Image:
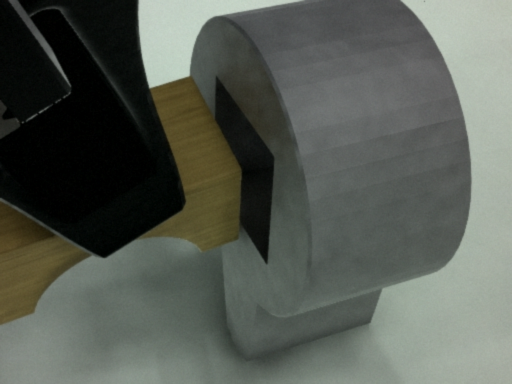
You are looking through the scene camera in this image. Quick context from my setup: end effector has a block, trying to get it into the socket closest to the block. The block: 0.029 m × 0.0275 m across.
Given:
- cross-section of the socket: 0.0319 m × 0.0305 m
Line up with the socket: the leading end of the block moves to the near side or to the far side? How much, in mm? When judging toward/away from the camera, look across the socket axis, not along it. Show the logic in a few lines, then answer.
Leading end at (215, 158), socket at (241, 169)
Gap along the axis ≈ 2.7 mm
Pushed straight in, it lands at (226, 156)
Its miss has a component of 11.3 px to the far side
Scale that way ≈ 1.39 px/mm
Offset = 11.3 / 1.39 = 8.1 mm
Answer: near side, 8.1 mm
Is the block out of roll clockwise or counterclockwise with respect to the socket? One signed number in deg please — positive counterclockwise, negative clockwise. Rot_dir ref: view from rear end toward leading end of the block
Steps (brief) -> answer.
Across its leading end, its midline runs from (192, 113) to (241, 207)
Matched to the socket, that would run from (193, 123) to (240, 197)
So it's rolled about 14° clockwise
Answer: -14
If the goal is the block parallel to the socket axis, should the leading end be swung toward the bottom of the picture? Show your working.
Leading end at (215, 158)
30 mm back along its center line: (89, 200)
If it were straight, that would be at (87, 188)
The difference has a component of 12.3 px toward the bottom of the picture
At about 4.57 px/mm, that's 12.3 / 4.57 = 2.7 mm
Its rear end leans asin(2.7 / 30) = 5° that way, so its leading end points toward the top of the picture
Answer: yes
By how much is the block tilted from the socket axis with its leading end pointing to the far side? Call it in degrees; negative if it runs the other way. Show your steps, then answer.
If it were straight, the block would be seen about 73° from end-on
It's seen about 77° from end-on
Its rear end leans 77 - 73 = 4° to the far side, so its leading end points to the near side
Answer: -4
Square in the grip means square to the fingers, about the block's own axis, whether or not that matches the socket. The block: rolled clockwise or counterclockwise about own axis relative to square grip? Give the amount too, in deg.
clockwise, 14°
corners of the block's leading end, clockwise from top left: (190, 74), (242, 171), (239, 240), (193, 148)
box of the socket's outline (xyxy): [214, 74, 274, 266]
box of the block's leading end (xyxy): [190, 74, 242, 240]
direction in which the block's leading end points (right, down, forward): [0.91, -0.32, 0.26]
